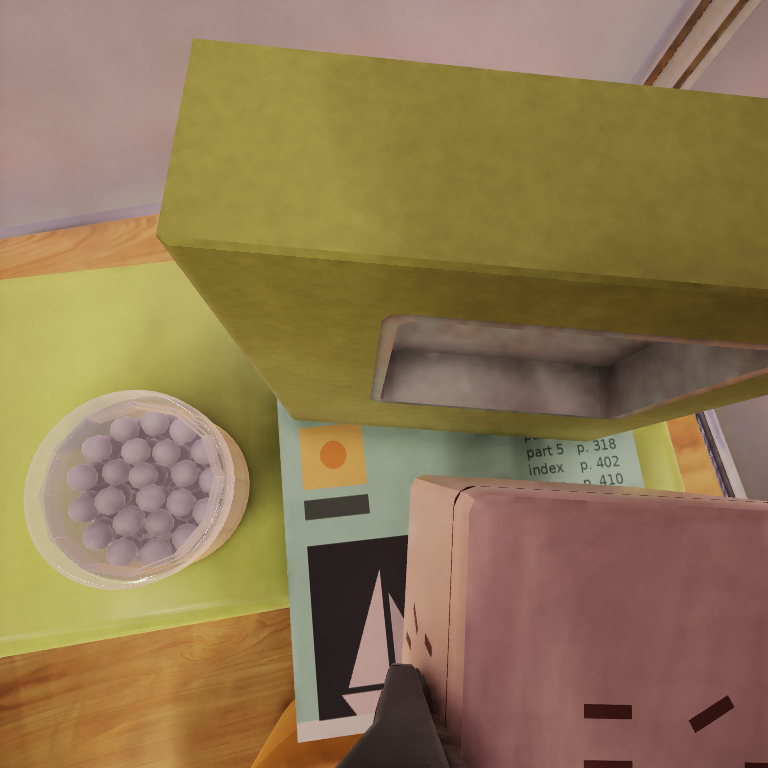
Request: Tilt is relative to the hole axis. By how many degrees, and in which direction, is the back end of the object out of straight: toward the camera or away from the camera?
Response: 5°, away from the camera
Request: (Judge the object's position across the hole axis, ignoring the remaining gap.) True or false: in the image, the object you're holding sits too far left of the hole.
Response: False
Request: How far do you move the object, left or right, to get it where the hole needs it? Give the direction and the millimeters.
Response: 7.4 mm left
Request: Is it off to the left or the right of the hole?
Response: right
